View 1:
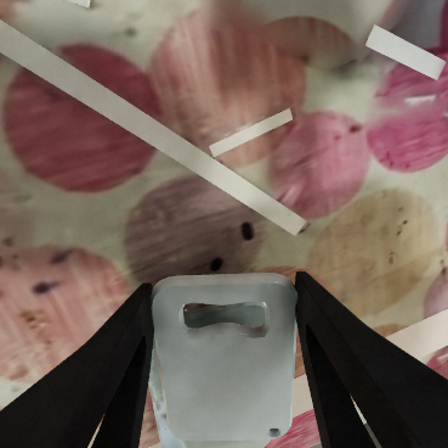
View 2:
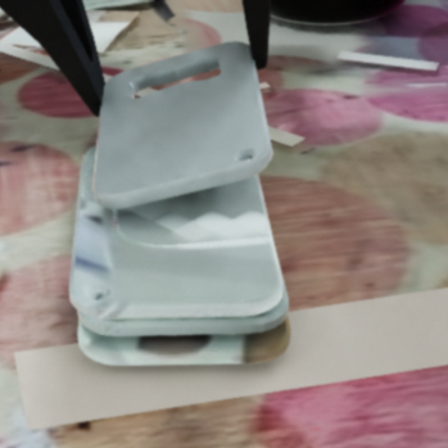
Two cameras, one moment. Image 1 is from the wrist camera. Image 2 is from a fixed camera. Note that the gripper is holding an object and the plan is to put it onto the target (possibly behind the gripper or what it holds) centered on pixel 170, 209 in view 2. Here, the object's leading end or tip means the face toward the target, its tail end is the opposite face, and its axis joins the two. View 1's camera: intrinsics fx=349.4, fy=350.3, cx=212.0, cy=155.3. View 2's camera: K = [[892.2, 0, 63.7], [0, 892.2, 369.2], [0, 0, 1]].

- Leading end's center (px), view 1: [226, 359]
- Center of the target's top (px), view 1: [216, 397]
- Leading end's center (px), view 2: [180, 125]
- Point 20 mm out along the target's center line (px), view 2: [170, 137]
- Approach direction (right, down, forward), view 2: [0.07, 0.76, 0.64]
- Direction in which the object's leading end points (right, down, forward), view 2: [0.31, 0.72, 0.62]
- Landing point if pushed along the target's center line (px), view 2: [179, 155]
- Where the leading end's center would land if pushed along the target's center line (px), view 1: [219, 338]
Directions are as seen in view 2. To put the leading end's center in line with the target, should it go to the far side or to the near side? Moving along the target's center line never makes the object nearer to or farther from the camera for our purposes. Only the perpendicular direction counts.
Near side
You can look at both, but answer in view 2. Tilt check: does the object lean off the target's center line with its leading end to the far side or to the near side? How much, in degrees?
2 degrees to the far side
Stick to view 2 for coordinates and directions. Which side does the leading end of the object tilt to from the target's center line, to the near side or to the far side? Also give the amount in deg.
2 degrees to the far side
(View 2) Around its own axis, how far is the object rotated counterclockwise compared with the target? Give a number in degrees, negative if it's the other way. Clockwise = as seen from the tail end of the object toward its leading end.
-2
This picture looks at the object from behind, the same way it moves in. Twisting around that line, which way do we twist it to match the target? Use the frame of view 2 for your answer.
Counterclockwise.
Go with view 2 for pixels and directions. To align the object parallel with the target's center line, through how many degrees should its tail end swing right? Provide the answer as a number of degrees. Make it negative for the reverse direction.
+14
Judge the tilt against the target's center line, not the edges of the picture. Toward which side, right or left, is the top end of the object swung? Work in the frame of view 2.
left
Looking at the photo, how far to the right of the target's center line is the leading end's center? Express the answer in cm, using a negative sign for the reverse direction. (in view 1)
+0.7
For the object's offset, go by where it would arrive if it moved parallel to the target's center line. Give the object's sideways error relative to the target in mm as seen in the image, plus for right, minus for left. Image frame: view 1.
+7 mm
